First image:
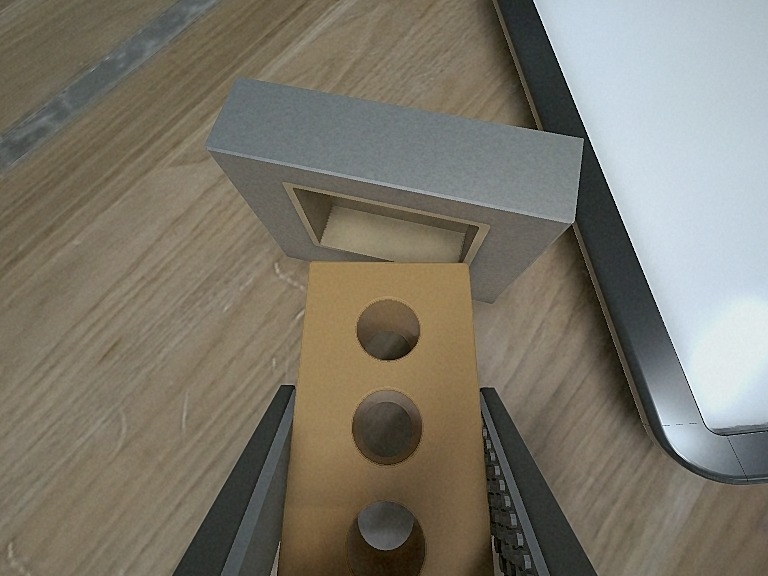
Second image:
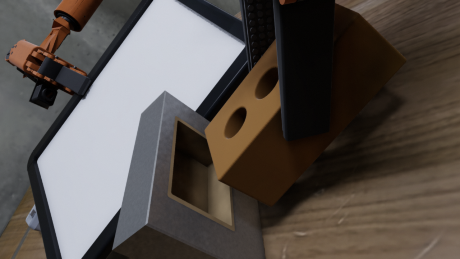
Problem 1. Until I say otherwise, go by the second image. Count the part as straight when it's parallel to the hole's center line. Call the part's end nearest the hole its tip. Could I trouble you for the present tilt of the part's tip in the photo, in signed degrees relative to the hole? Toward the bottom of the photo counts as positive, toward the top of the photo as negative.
+12°
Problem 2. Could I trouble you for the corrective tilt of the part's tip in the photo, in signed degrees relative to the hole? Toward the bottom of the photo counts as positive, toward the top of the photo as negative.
-12°
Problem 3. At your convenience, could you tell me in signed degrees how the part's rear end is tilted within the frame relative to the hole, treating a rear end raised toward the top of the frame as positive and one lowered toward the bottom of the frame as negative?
+12°
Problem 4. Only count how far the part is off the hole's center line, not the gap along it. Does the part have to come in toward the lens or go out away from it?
in
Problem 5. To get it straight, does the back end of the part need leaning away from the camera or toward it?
Toward the camera
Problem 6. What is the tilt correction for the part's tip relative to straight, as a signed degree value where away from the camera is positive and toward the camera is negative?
+8°
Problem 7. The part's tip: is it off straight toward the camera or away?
Toward, by 8°.
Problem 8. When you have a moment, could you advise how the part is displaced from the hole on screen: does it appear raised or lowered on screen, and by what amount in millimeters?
Lowered, 10 mm
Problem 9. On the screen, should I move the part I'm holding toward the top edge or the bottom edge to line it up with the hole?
top
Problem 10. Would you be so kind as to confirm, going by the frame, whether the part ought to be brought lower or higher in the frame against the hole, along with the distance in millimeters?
Higher, 10 mm
